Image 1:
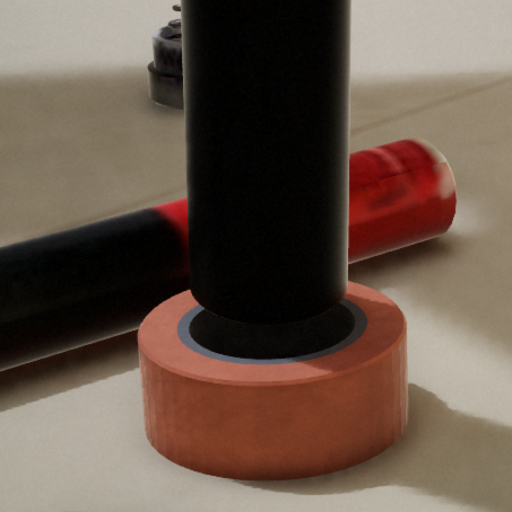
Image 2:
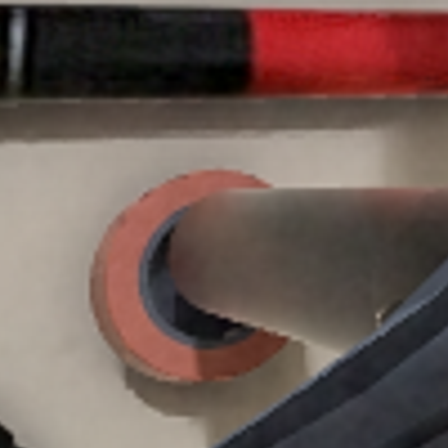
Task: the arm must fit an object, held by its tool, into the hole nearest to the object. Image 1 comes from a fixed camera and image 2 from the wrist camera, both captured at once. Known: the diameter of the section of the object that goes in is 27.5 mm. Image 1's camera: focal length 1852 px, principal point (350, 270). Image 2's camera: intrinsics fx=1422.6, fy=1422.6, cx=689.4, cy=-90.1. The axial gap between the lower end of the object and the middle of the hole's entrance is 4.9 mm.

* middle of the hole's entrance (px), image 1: (272, 324)
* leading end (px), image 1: (269, 287)
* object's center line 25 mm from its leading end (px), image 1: (267, 157)
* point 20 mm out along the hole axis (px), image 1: (267, 216)
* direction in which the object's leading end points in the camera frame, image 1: [-0.01, 0.88, 0.48]
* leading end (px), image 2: (231, 250)
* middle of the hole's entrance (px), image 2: (214, 273)
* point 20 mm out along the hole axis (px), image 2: (238, 267)
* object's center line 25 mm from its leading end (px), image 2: (259, 254)
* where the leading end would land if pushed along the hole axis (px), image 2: (225, 252)
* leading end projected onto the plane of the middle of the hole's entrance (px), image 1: (270, 312)
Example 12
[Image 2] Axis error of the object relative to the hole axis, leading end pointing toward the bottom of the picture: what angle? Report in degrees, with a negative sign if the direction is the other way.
-6
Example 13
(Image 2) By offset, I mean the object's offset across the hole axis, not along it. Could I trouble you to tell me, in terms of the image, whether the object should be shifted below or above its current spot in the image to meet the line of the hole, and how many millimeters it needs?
Below, 4.7 mm
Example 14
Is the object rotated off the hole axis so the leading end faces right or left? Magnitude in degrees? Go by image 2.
1° right
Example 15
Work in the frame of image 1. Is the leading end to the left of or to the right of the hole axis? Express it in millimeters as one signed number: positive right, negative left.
-0.2
